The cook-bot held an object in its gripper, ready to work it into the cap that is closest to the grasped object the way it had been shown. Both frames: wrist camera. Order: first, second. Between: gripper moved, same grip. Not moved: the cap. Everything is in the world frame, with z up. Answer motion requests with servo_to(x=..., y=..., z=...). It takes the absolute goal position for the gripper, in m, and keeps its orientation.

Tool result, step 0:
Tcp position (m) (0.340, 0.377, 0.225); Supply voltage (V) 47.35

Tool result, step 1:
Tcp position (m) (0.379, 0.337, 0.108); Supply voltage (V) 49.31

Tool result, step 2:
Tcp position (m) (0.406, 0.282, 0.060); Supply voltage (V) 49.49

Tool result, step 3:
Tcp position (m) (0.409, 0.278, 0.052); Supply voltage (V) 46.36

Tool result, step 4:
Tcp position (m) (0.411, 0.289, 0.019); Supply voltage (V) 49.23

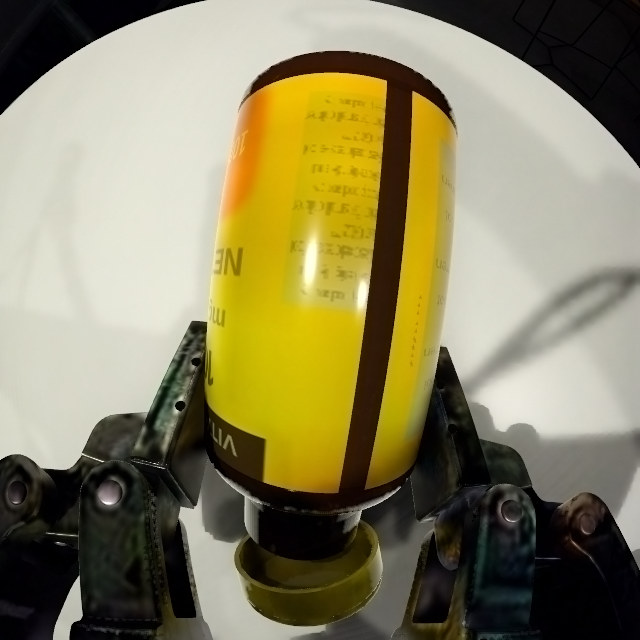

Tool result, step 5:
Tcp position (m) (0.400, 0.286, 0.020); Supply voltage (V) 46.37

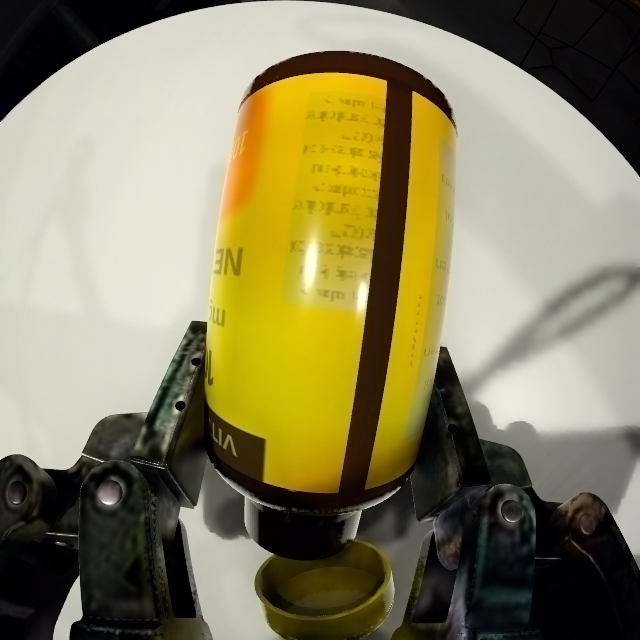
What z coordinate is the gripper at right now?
0.020 m

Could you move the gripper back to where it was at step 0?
servo_to(x=0.340, y=0.377, z=0.225)
